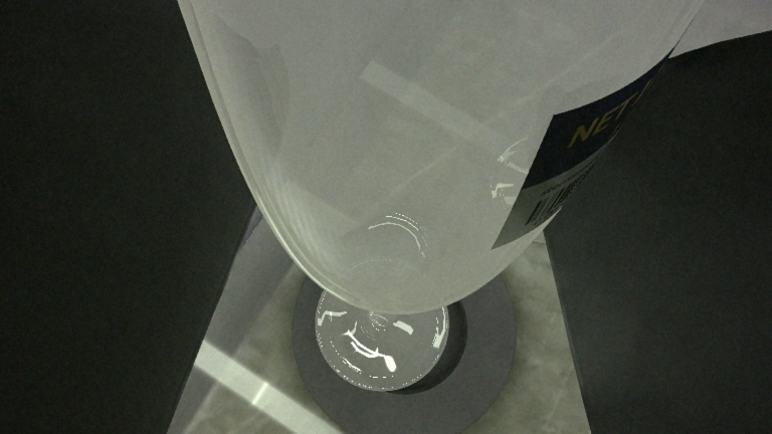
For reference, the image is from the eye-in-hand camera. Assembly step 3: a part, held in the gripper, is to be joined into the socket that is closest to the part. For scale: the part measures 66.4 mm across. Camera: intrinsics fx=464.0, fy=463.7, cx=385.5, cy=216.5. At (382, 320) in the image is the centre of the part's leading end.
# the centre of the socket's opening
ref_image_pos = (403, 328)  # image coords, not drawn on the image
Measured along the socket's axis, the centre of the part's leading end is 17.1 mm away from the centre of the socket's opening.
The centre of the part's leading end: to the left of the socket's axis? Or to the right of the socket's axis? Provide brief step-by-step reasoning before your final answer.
Leading end at (382, 320), socket at (403, 328)
Gap along the axis ≈ 17.1 mm
Pushed straight in, it lands at (383, 318)
Its miss has a component of 20.9 px to the left
Scale that way ≈ 1.87 px/mm
Offset = 20.9 / 1.87 = 11.2 mm
Answer: Left

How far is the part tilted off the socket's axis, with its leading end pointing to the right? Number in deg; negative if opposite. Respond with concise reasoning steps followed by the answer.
Leading end at (382, 320)
50 mm back along its center line: (385, 297)
If it were straight, that would be at (379, 327)
The difference has a component of 6.0 px to the right
At about 2.51 px/mm, that's 6.0 / 2.51 = 2.4 mm
Its back end leans asin(2.4 / 50) = 3° that way, so its leading end points to the left
Answer: -3

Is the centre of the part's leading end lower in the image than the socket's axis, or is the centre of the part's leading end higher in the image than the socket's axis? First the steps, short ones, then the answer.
Leading end at (382, 320), socket at (403, 328)
Gap along the axis ≈ 17.1 mm
Pushed straight in, it lands at (383, 318)
Its miss has a component of 9.4 px toward the top of the picture
Scale that way ≈ 1.91 px/mm
Offset = 9.4 / 1.91 = 4.9 mm
Answer: Higher

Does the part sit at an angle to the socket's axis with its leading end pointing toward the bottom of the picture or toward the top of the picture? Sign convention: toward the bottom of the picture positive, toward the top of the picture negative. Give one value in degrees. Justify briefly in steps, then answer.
Leading end at (382, 320)
50 mm back along its center line: (385, 297)
If it were straight, that would be at (379, 327)
The difference has a component of 30.4 px toward the top of the picture
At about 2.56 px/mm, that's 30.4 / 2.56 = 11.9 mm
Its back end leans asin(11.9 / 50) = 14° that way, so its leading end points toward the bottom of the picture
Answer: 14
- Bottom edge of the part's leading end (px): (382, 391)
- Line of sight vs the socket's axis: 4 degrees
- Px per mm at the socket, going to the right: 1.9
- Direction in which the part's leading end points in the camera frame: [-0.03, 0.39, 0.92]
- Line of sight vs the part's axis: 11 degrees
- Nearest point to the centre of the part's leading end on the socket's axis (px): (404, 330)
